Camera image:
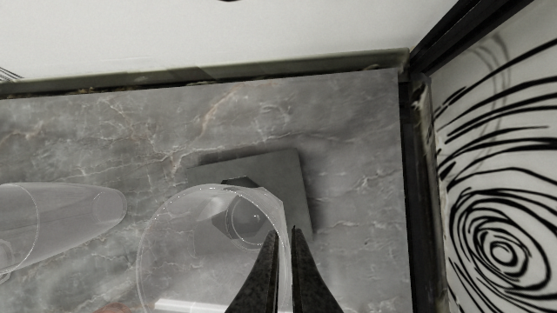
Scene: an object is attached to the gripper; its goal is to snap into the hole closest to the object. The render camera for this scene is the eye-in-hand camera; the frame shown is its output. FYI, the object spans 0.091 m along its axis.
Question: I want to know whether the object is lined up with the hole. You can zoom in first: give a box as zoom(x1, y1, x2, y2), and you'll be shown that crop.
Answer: zoom(170, 123, 360, 313)
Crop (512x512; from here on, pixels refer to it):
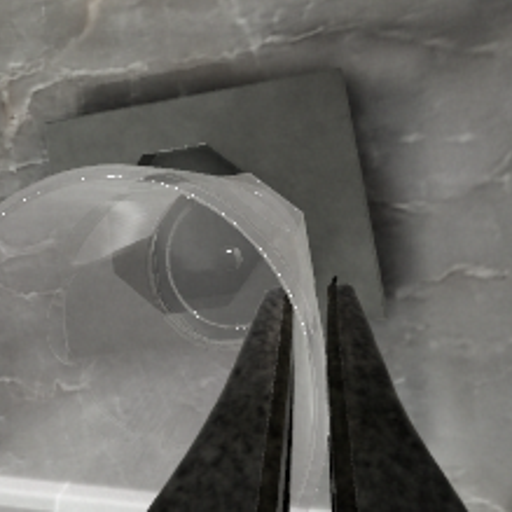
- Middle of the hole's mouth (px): [184, 227]
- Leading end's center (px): [231, 257]
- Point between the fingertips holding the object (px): [309, 312]
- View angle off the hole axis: 23 deg
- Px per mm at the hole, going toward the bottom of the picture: 2.5
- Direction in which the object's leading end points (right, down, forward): [0.12, 0.10, 0.99]
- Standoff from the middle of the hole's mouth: 1 mm
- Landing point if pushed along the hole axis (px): [232, 256]
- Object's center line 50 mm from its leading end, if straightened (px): [185, 306]

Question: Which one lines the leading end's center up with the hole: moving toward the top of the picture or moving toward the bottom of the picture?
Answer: Up

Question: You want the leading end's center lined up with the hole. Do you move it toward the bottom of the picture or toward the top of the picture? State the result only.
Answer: Up

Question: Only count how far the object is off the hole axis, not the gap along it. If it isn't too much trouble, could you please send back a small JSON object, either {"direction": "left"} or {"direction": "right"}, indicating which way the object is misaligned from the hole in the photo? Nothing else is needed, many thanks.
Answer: {"direction": "right"}

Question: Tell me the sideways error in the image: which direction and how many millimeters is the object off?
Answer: Right, 20 mm
